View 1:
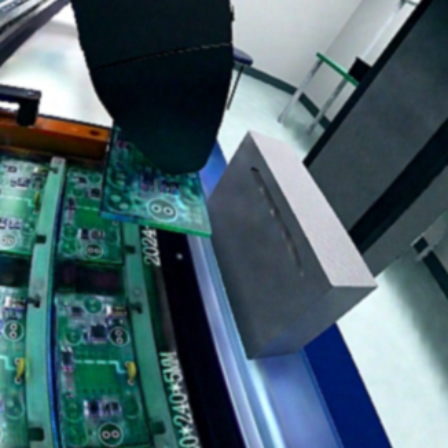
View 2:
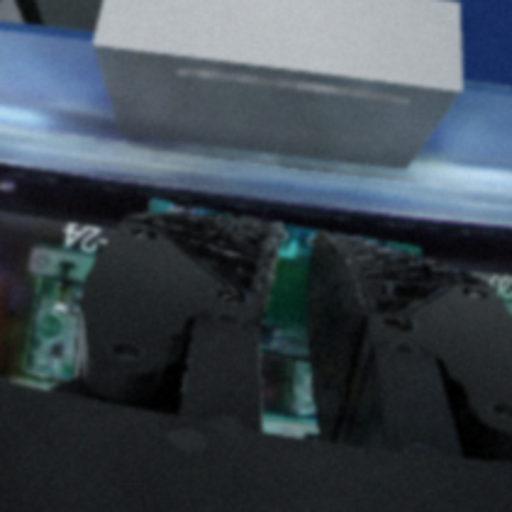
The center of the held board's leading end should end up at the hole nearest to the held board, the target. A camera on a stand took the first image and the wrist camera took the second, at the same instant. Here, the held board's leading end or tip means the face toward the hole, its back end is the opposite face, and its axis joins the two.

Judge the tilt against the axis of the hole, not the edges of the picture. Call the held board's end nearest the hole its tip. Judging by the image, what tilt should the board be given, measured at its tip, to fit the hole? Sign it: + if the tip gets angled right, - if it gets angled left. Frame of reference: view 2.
-4°
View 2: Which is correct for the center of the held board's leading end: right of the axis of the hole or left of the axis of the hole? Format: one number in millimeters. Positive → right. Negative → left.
1.6
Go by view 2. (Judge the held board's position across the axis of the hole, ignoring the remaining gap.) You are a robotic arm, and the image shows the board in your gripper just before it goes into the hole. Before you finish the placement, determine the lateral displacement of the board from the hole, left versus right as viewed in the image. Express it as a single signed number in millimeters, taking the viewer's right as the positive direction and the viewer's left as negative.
+1.6 mm
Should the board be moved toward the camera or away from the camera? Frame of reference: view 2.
away from the camera
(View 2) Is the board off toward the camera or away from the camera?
toward the camera
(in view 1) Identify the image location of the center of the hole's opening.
(275,212)
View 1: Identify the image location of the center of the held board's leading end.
(197,165)
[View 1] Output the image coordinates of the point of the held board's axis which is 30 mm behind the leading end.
(114,142)
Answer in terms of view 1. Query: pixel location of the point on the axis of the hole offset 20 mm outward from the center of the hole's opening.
(237,204)
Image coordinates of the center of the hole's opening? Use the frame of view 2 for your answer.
(294,84)
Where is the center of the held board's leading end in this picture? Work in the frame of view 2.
(286,224)
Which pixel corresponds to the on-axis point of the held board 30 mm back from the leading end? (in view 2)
(265,346)
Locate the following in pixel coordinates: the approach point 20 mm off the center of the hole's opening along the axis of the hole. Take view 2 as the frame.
(288,150)
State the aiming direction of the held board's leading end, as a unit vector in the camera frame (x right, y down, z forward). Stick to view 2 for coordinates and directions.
[0.17, -0.88, 0.45]
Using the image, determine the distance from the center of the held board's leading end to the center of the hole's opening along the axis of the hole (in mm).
44.9 mm
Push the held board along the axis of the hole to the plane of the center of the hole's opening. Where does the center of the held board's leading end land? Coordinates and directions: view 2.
(302,60)
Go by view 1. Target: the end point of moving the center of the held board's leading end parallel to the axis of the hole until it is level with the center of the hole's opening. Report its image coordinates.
(293,189)
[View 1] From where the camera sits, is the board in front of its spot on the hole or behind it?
in front
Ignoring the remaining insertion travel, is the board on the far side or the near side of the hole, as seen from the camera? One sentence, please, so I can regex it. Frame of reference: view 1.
It is on the near side.
